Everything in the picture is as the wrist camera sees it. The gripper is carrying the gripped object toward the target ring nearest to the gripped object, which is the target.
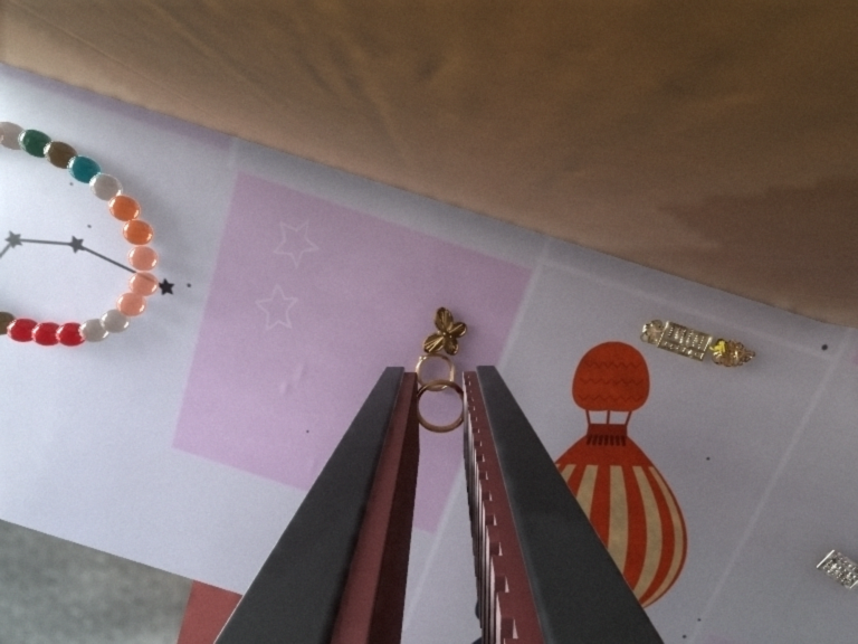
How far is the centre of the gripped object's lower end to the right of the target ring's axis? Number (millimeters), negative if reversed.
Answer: 2.6
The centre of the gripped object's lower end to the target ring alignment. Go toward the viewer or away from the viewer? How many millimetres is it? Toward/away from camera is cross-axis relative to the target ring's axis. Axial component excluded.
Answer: 2.2 mm away
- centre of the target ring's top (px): (434, 372)
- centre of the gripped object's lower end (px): (442, 403)
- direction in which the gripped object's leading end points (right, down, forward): [0.03, -0.15, 0.99]
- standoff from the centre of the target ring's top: 33.2 mm
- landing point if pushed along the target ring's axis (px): (442, 366)
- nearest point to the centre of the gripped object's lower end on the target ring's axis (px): (430, 411)
